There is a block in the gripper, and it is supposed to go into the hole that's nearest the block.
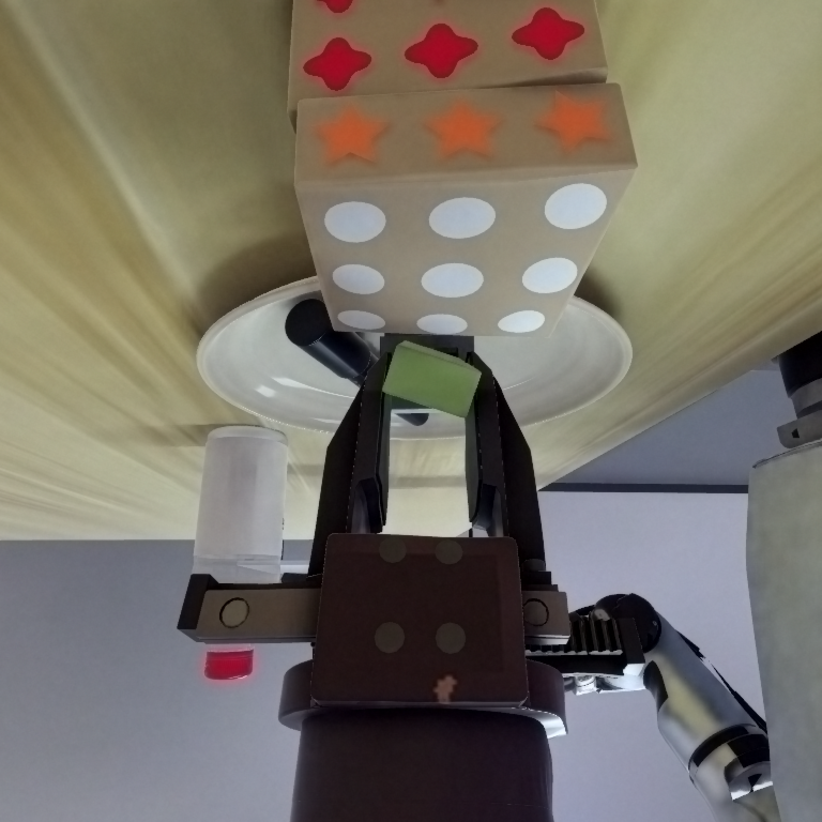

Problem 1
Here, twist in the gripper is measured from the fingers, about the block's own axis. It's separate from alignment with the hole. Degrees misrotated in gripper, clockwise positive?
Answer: +19°
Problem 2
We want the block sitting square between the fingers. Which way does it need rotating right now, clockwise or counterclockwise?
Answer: It needs rotating counterclockwise, by 19°.
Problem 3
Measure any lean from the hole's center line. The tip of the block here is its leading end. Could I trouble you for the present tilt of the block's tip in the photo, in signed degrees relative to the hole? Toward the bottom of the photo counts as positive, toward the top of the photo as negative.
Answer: -12°
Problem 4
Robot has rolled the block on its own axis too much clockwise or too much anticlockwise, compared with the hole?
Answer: clockwise
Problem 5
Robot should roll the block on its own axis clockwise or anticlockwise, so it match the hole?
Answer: anticlockwise
